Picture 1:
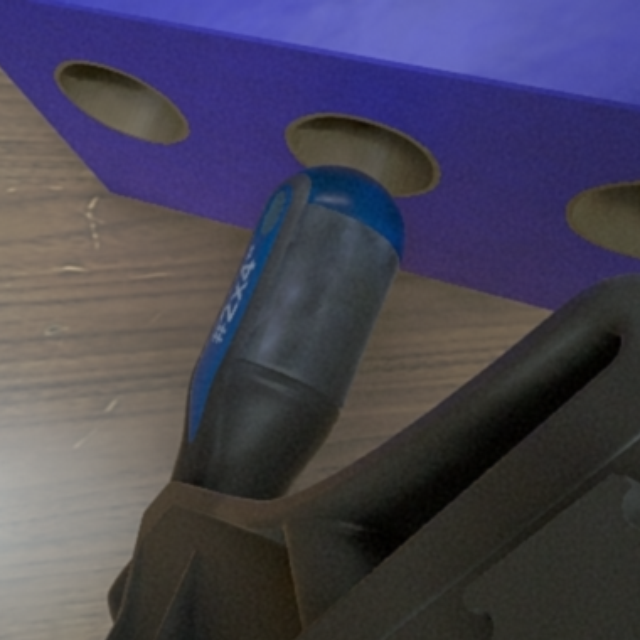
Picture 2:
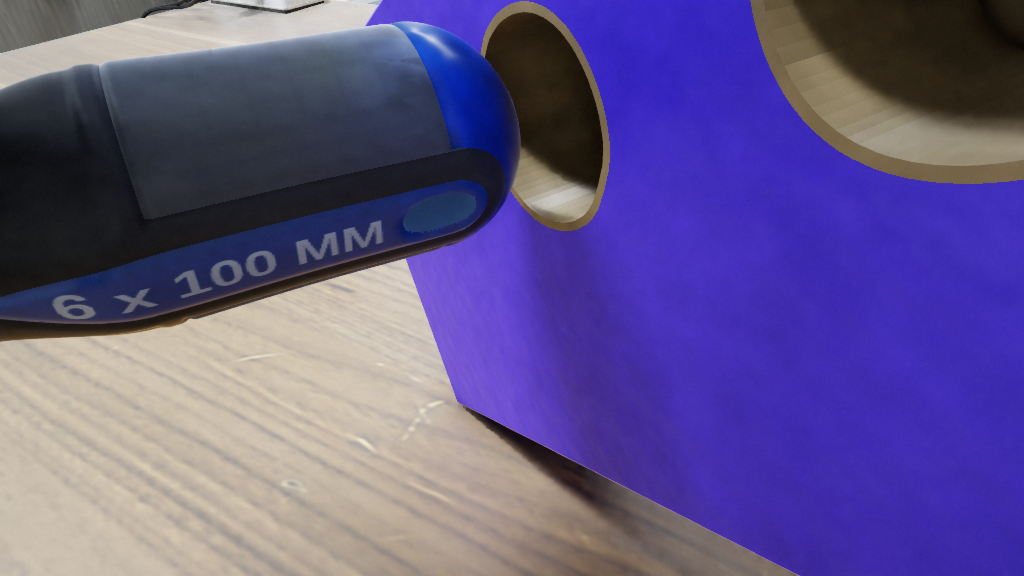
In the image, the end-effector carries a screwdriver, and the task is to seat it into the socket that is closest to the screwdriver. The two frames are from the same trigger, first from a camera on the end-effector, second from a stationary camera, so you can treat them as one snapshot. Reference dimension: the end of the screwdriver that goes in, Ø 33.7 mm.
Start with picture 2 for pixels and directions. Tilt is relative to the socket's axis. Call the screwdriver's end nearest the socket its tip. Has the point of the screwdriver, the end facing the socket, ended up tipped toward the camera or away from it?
Toward the camera

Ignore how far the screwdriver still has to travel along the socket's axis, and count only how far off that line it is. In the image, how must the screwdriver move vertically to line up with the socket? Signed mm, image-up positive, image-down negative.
-1.8 mm

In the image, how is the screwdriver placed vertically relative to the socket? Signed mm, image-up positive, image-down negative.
+1.8 mm

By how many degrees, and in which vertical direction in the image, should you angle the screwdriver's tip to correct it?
4° up

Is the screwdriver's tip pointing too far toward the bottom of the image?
Yes
